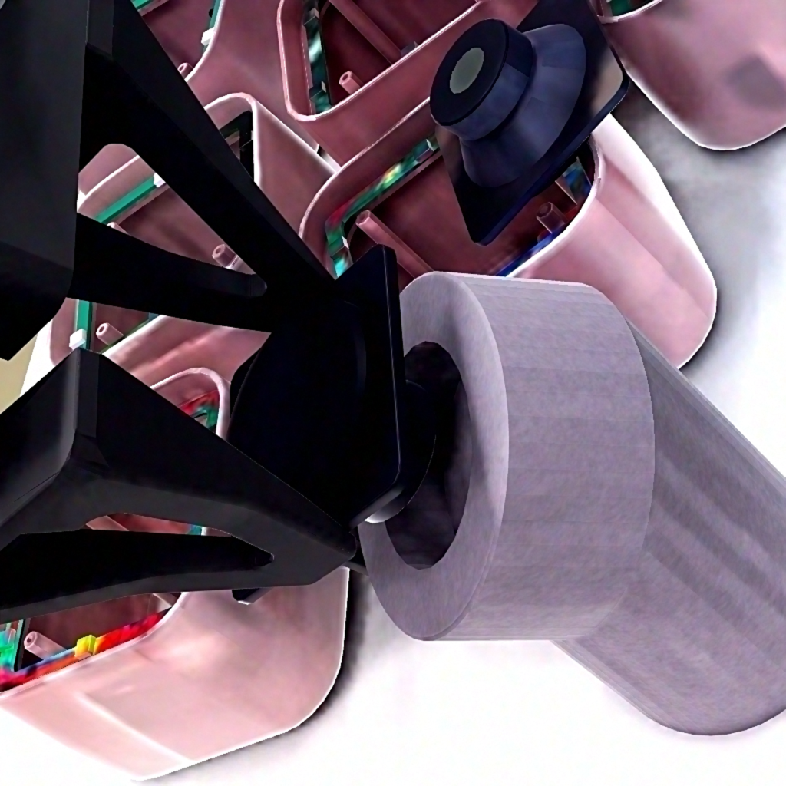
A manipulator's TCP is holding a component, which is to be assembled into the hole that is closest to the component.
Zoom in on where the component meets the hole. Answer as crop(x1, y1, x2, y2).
crop(100, 210, 560, 670)
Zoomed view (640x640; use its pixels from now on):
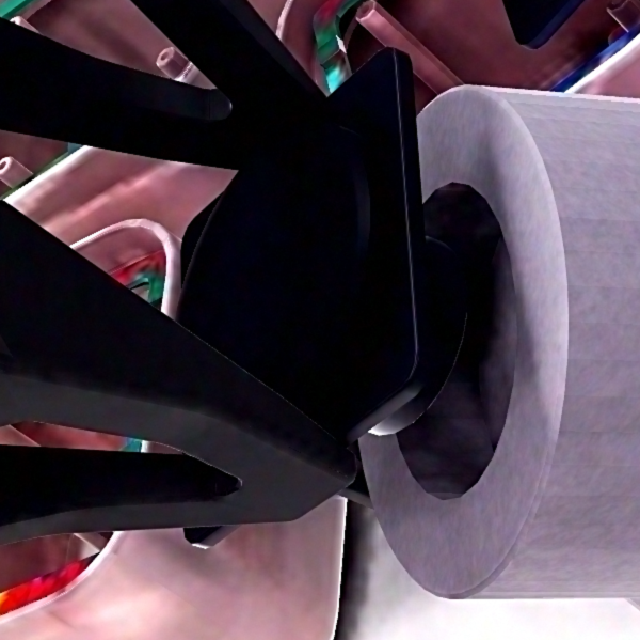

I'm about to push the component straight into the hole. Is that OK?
No. Tilt the component's tail end 15° toward the bottom of the picture and 10° to the far side, pivoting on its leading end. Then slide it straight in.
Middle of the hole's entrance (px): (447, 340)
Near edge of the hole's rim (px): (517, 343)
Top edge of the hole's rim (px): (453, 181)
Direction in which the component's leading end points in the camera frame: [0.80, 0.30, 0.52]
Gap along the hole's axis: 5.8 mm
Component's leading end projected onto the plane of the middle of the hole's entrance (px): (446, 339)
